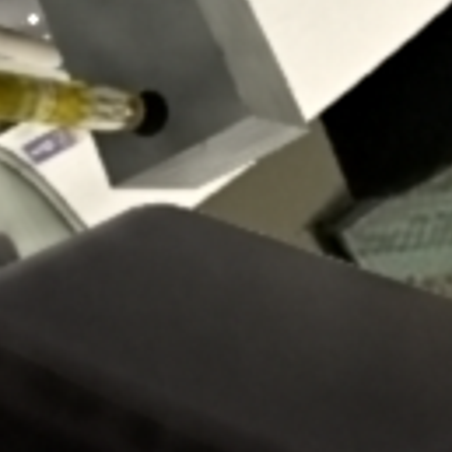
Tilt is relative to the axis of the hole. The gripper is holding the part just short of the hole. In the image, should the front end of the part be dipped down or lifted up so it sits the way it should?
down
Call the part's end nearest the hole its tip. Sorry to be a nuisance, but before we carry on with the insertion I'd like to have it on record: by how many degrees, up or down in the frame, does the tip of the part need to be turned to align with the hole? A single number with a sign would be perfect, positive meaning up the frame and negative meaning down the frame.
-2°
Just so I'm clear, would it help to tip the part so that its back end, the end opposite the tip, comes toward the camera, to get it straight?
Yes
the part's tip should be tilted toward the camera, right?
no
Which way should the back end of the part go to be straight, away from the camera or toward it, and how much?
Toward the camera, 6 degrees.
